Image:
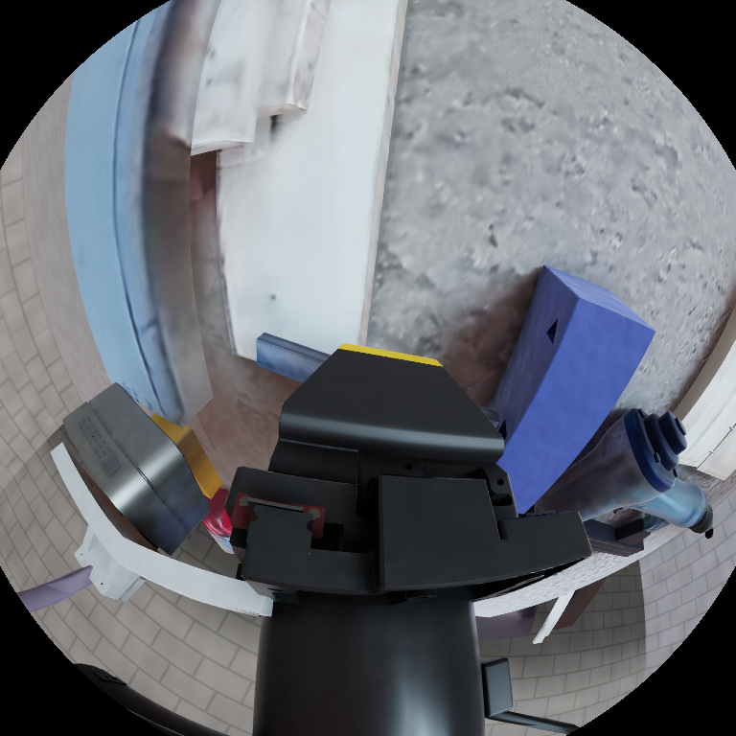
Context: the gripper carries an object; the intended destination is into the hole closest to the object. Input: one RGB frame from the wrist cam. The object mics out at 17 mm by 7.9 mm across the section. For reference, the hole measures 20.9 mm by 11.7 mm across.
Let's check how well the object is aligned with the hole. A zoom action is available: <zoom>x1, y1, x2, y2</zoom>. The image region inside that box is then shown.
<zoom>420, 360, 550, 490</zoom>
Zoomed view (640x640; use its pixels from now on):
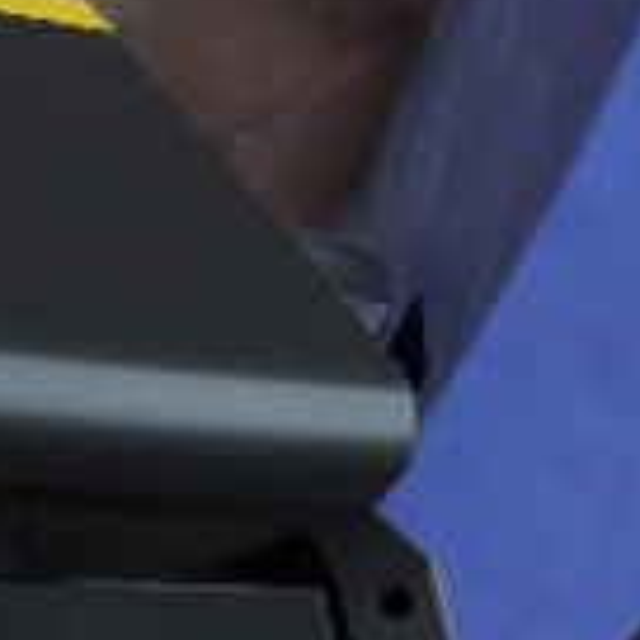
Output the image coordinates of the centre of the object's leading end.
(351, 338)
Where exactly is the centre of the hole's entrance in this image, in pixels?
(381, 403)
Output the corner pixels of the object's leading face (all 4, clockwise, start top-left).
(388, 252), (396, 308), (313, 421), (310, 366)
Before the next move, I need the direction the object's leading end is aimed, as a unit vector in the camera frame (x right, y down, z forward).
[0.94, 0.32, -0.09]
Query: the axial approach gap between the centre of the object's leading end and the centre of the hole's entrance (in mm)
3.8 mm
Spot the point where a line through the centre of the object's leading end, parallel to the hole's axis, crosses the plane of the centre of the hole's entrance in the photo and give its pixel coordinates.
(385, 347)
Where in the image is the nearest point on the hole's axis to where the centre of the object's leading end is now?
(346, 395)
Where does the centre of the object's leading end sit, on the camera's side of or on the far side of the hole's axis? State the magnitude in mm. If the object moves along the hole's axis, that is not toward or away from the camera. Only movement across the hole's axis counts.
far side, 3.5 mm
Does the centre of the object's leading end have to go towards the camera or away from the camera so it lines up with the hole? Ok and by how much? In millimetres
towards, 3.5 mm
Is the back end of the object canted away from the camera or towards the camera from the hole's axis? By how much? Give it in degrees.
towards, 6°
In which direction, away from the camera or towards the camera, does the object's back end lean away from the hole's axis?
towards
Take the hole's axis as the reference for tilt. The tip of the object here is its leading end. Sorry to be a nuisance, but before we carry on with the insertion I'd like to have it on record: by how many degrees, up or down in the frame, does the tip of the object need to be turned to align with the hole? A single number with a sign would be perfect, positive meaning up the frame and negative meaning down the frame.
+4°
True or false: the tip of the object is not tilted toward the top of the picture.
True
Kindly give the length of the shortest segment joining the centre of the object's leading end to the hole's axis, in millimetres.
6.5 mm
